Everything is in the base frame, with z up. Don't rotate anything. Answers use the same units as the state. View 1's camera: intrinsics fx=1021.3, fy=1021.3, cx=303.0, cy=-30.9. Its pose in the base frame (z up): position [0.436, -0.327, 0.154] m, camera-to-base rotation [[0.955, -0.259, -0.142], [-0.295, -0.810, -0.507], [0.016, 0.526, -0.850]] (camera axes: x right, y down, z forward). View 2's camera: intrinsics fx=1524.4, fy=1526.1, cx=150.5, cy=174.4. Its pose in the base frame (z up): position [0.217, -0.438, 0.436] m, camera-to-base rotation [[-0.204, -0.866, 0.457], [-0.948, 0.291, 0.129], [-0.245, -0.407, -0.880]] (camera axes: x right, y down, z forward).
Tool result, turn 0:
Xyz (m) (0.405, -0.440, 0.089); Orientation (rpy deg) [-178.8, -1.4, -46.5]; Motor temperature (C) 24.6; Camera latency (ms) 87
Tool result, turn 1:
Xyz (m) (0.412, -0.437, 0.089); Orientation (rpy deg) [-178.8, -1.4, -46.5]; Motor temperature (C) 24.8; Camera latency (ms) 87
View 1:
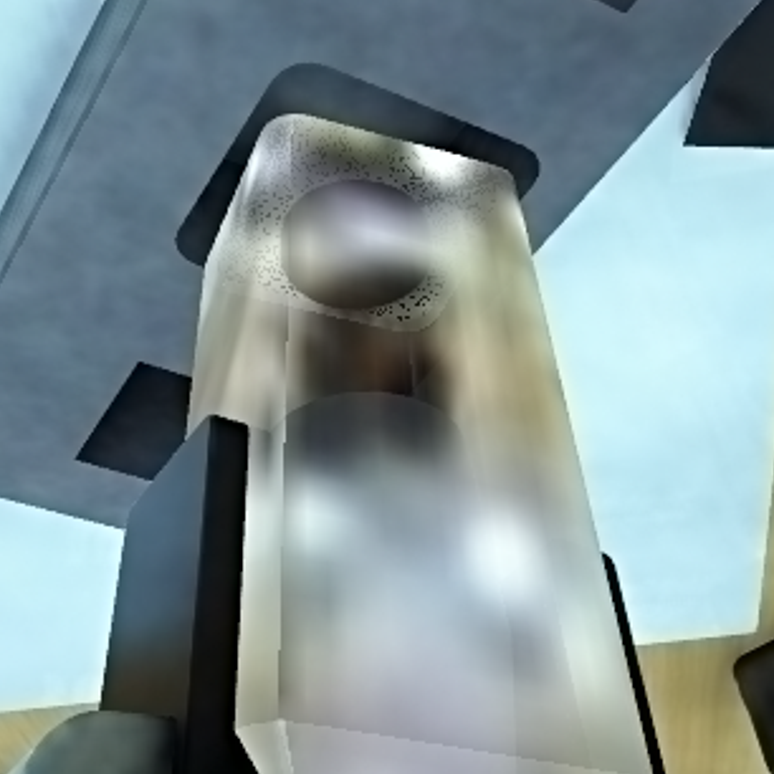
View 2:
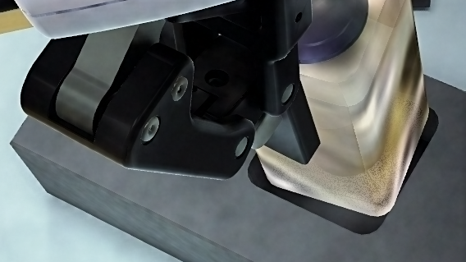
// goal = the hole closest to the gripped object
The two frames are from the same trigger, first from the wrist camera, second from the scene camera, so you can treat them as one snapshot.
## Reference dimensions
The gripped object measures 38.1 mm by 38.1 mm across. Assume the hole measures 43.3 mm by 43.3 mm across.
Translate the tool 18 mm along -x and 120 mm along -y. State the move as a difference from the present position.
(-0.018, -0.120, 0.000)
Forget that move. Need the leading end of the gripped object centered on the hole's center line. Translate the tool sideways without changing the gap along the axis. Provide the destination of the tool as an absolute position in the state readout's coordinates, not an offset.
(0.412, -0.435, 0.089)
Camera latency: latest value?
87 ms
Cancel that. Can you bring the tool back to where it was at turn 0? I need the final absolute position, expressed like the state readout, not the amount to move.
(0.405, -0.440, 0.089)
